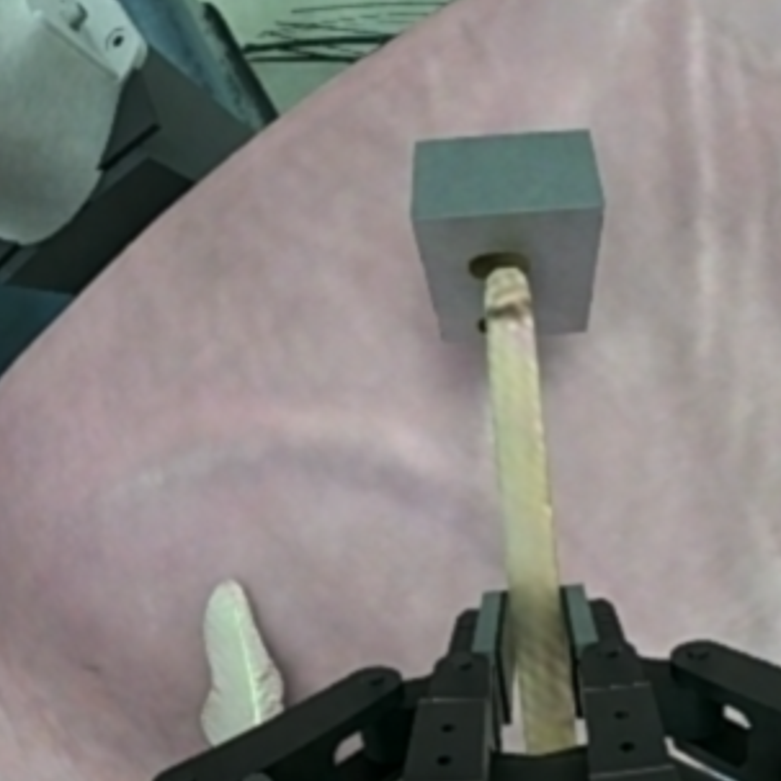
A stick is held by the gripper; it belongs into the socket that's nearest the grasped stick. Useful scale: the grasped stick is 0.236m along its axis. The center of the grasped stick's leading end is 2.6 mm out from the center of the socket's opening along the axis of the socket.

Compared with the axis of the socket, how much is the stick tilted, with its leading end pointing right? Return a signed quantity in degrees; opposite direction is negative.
0
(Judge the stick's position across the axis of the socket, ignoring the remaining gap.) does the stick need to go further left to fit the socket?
yes
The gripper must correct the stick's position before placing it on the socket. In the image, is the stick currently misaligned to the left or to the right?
To the right
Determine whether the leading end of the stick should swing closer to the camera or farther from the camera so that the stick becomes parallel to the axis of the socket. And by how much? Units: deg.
11 degrees farther
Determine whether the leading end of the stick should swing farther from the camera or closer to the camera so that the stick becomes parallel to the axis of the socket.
Farther
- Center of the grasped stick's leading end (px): (505, 272)
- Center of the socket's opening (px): (498, 266)
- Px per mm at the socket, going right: 3.1
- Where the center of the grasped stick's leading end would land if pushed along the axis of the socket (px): (505, 265)
